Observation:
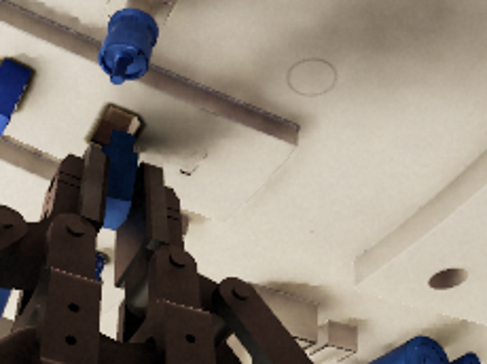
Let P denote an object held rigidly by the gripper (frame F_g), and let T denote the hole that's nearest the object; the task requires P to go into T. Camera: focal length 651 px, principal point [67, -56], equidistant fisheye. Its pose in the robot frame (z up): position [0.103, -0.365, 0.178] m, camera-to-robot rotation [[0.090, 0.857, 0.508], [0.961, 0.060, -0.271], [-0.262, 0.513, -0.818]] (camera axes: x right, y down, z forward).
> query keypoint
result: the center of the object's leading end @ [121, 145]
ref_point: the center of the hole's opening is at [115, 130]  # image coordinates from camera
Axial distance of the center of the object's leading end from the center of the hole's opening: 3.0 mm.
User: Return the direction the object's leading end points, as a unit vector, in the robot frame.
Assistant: [-0.12, -0.04, -0.99]

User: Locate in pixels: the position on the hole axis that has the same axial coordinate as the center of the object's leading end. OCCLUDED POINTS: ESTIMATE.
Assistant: [113, 137]

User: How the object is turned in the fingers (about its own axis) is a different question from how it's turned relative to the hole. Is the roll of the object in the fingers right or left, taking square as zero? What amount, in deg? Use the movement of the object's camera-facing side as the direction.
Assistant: Left, 13.7°

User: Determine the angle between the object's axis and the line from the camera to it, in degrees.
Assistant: 56.2°

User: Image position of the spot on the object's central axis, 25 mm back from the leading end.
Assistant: [107, 211]

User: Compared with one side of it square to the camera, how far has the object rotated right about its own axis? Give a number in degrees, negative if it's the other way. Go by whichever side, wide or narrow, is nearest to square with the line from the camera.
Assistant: 1.3

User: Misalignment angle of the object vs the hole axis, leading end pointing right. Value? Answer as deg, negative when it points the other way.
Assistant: -3.6

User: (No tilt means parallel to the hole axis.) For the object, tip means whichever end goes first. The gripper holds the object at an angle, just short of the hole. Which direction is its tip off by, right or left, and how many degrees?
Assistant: Left, 3.6 degrees

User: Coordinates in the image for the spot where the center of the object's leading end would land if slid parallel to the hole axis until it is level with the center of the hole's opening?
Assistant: [123, 138]

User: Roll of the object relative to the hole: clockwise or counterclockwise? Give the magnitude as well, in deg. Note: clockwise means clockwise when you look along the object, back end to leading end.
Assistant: Counterclockwise, 13.3°

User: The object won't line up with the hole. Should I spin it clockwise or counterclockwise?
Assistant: Spin it 13.3° clockwise.

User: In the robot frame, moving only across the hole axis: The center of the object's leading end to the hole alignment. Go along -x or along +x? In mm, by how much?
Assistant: -x, 3.4 mm

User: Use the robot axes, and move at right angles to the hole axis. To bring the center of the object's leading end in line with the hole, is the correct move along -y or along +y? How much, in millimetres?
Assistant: -y, 2.2 mm

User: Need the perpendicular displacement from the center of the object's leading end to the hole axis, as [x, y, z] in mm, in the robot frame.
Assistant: [-3.4, -2.2, 0.0]

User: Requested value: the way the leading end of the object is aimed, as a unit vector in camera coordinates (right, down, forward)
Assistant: [0.21, -0.61, 0.76]
